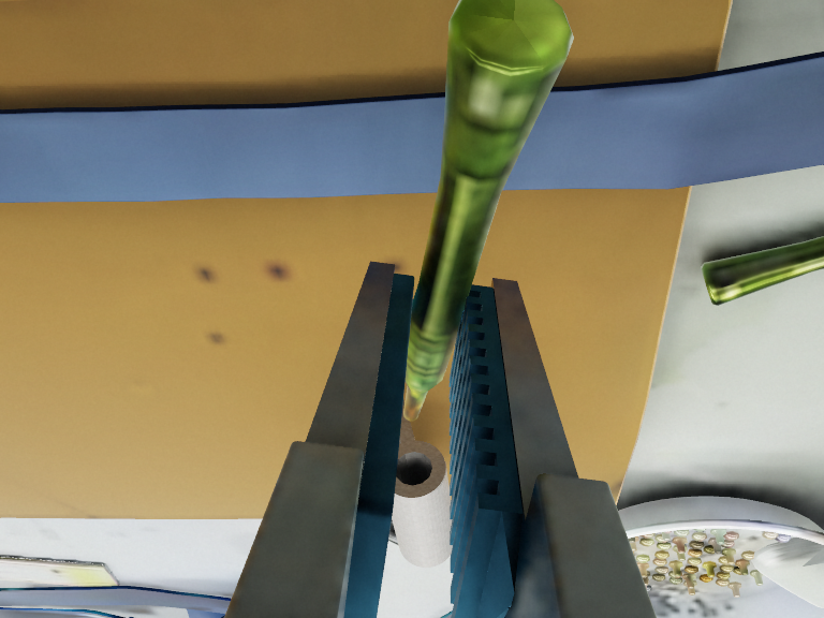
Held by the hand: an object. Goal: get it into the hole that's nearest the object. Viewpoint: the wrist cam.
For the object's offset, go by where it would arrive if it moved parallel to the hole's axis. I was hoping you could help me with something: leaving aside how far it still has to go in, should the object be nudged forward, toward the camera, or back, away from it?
back
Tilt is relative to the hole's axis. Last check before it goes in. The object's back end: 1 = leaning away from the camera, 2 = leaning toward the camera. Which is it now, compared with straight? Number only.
2
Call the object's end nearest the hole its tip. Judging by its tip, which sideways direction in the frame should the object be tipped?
Right
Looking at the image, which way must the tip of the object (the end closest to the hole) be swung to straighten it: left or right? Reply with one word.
right
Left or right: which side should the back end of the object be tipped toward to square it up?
Left
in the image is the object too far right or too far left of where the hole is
too far right
